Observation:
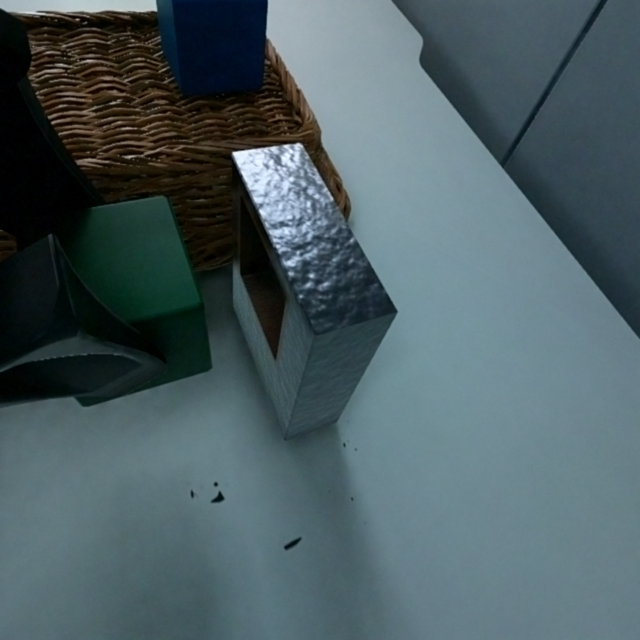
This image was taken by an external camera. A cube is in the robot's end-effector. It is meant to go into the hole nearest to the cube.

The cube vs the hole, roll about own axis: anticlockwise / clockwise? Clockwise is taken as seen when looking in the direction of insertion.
Clockwise

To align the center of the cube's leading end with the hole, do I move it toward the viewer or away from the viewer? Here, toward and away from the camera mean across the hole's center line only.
Away

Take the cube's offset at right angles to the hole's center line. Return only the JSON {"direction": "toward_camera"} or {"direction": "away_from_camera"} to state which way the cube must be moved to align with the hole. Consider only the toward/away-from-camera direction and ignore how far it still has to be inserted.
{"direction": "away_from_camera"}
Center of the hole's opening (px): (259, 283)
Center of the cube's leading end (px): (192, 287)
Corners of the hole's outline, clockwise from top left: (240, 193), (286, 296), (275, 362), (239, 273)
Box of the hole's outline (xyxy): [239, 193, 286, 362]
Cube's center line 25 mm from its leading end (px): (123, 303)
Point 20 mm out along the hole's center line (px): (212, 294)
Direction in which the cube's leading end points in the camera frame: [0.92, -0.26, 0.31]
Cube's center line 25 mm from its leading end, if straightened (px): (123, 303)
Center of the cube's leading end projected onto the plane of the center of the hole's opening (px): (262, 271)
